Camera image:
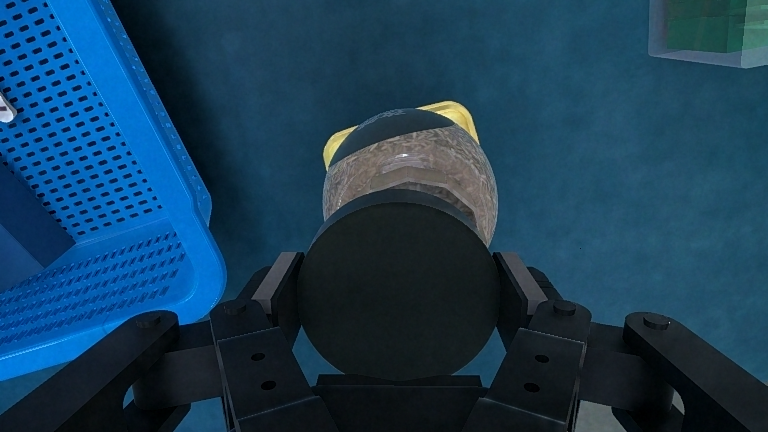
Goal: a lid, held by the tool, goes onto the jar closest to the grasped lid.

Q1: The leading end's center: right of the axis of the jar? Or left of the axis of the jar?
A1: Left
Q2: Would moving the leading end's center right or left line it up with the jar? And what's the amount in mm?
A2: Right, 6.0 mm
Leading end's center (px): (397, 276)
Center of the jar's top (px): (413, 247)
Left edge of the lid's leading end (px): (307, 280)
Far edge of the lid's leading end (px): (401, 355)
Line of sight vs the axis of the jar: 26.0°
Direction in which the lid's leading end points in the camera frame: [0.02, -0.30, 0.95]
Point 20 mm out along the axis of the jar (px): (415, 272)
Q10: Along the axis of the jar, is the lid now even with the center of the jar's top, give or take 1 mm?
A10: No
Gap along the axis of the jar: 21.0 mm
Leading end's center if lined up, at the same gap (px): (415, 274)
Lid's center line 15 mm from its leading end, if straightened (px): (398, 299)
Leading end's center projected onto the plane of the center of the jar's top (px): (397, 249)
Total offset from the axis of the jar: 6.0 mm
